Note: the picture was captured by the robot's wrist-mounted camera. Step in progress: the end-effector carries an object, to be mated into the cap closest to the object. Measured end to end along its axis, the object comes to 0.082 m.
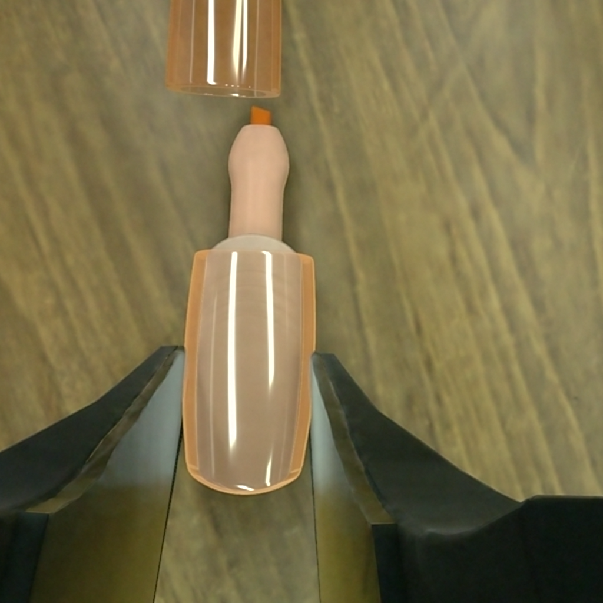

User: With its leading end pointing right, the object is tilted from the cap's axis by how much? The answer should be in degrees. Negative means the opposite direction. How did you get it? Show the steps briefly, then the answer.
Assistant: Leading end at [261, 107]
50 mm back along its center line: [251, 335]
If it were straight, that would be at [251, 332]
The difference has a component of 2.0 px left
At about 4.59 px/mm, that's 2.0 / 4.59 = 0.4 mm
Its rear end leans asin(0.4 / 50) = 0° that way
So: 0
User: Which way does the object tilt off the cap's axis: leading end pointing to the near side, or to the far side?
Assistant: Far side
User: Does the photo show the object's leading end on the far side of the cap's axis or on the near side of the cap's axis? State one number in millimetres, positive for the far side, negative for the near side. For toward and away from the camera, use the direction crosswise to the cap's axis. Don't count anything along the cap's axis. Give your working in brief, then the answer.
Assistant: Leading end at [261, 107], cap at [222, 91]
Gap along the axis ≈ 3.0 mm
Pushed straight in, it lands at [261, 93]
Its miss has a component of 1.3 px to the near side
Scale that way ≈ 0.68 px/mm
Offset = 1.3 / 0.68 = 1.9 mm
So: -1.9
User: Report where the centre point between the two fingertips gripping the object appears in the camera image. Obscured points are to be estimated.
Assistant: [249, 337]
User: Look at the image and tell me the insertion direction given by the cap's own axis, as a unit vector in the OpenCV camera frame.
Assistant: [0.05, -0.99, -0.14]
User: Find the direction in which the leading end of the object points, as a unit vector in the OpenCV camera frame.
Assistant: [0.03, -0.99, 0.14]
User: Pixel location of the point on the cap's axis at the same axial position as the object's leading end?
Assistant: [222, 105]
